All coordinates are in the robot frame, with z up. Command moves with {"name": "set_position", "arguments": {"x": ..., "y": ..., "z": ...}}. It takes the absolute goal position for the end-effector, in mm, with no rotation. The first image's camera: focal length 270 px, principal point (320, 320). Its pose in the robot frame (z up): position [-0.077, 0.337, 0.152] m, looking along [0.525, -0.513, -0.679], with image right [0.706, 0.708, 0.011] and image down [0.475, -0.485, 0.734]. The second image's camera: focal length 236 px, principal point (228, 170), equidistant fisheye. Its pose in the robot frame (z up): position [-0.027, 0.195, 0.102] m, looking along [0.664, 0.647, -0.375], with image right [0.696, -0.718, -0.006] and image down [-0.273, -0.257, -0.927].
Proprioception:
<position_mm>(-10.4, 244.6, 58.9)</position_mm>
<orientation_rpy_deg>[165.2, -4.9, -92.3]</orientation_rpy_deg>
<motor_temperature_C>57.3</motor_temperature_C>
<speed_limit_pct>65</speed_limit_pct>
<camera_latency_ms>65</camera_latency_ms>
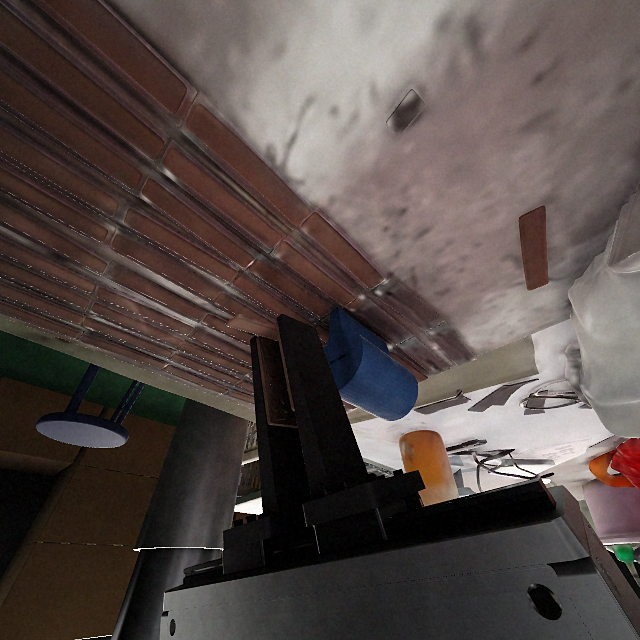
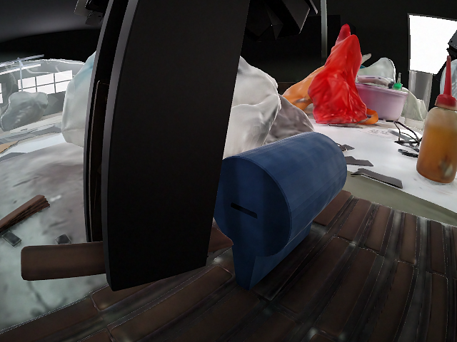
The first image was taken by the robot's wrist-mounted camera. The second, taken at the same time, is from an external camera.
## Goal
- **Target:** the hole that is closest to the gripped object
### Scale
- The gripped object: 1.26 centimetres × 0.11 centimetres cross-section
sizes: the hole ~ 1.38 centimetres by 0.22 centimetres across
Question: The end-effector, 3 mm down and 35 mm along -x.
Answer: {"name": "set_position", "arguments": {"x": -45.4, "y": 244.6, "z": 55.9}}
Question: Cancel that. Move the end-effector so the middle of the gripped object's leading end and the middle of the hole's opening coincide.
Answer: {"name": "set_position", "arguments": {"x": 1.9, "y": 246.4, "z": 63.0}}
